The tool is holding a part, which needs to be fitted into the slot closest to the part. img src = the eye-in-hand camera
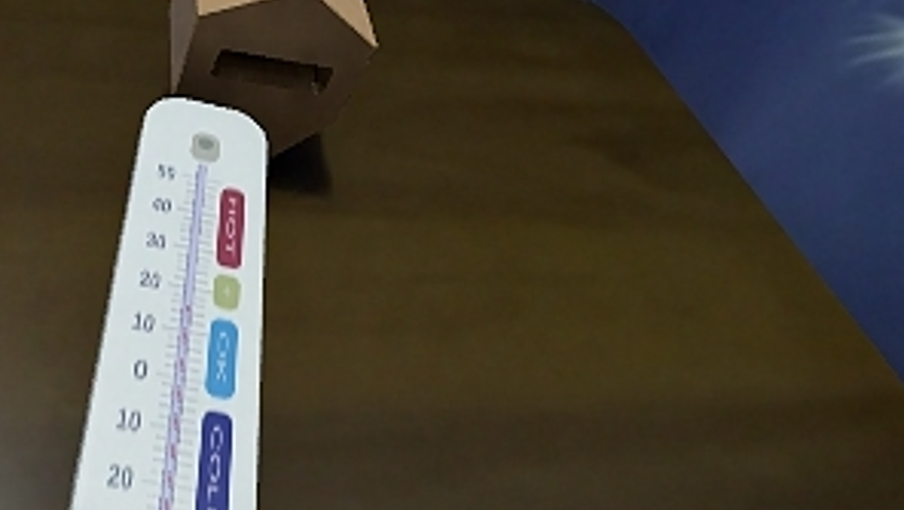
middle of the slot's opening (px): (272, 72)
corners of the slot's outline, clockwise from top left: (220, 48), (334, 68), (321, 94), (210, 76)
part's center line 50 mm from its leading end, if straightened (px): (217, 278)
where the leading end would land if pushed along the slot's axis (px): (203, 75)
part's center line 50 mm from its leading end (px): (188, 274)
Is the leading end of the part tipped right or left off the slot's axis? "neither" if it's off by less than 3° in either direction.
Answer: right
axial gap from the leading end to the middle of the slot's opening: 15.1 mm
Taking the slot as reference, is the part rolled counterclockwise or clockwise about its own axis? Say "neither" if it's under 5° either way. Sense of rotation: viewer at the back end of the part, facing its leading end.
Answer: neither
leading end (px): (205, 114)
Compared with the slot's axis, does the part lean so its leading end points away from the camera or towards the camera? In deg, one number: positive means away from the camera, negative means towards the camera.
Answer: 3
